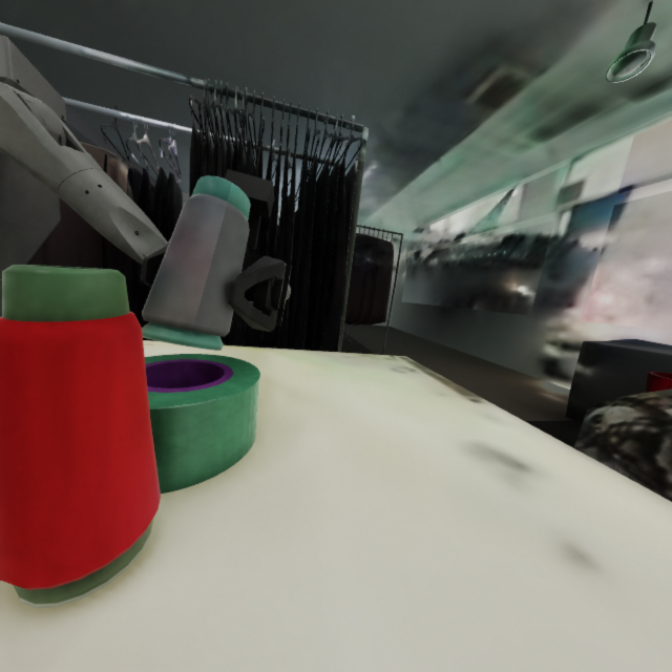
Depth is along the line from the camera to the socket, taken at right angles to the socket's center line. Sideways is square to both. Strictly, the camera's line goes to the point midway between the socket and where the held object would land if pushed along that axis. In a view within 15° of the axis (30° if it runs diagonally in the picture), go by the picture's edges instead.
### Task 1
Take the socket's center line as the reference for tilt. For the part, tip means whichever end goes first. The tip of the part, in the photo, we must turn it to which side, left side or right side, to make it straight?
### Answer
right
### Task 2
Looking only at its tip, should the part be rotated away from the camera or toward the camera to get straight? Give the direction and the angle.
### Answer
Away from the camera, 10.0°
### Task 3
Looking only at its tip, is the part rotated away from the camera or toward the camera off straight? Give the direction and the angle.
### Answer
Toward the camera, 10.0°
